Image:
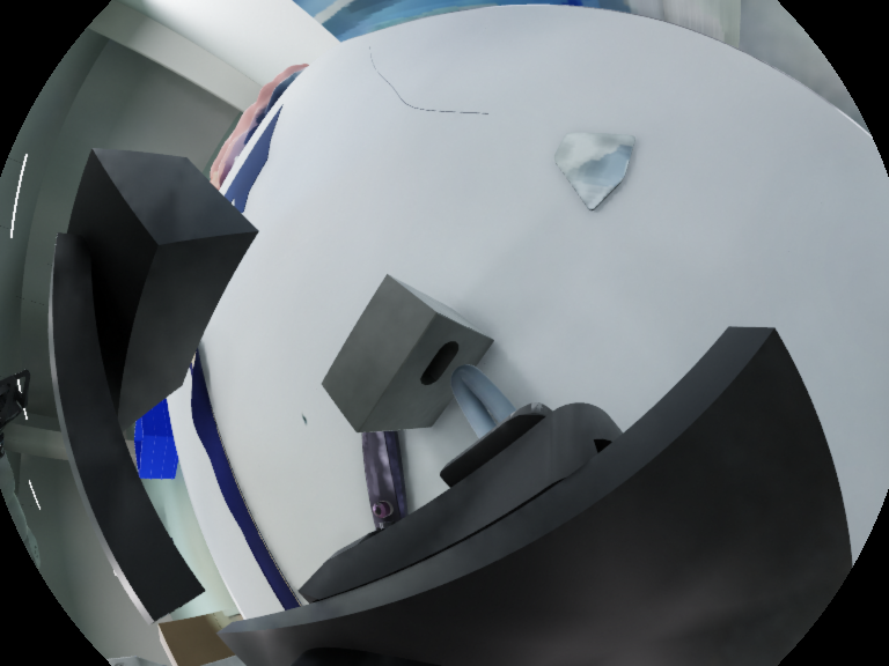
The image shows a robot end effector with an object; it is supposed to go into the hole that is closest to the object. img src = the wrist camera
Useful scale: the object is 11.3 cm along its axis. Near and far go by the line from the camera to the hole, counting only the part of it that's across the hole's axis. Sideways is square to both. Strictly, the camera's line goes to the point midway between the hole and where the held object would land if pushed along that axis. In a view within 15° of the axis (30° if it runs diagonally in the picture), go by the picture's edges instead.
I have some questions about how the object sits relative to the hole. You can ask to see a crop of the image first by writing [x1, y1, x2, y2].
[390, 270, 560, 440]
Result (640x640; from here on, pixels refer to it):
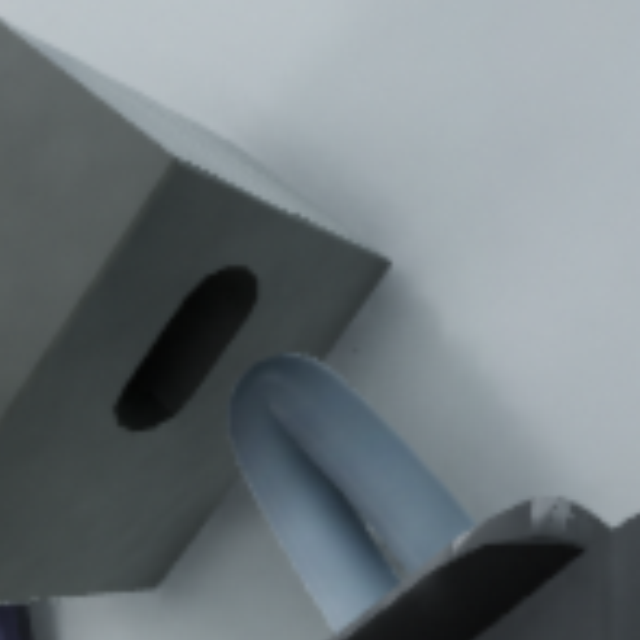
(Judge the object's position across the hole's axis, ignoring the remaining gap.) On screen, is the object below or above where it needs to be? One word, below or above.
above
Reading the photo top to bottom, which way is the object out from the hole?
Toward the top
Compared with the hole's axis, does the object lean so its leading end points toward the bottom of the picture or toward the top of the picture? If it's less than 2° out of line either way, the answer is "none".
Up
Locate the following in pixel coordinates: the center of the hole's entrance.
x=187, y=351
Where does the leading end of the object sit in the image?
x=253, y=369
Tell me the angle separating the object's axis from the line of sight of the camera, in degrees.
66
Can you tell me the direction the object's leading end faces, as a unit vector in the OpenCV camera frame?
[-0.52, -0.69, 0.50]
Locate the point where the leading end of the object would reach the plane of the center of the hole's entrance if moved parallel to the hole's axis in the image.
x=208, y=330
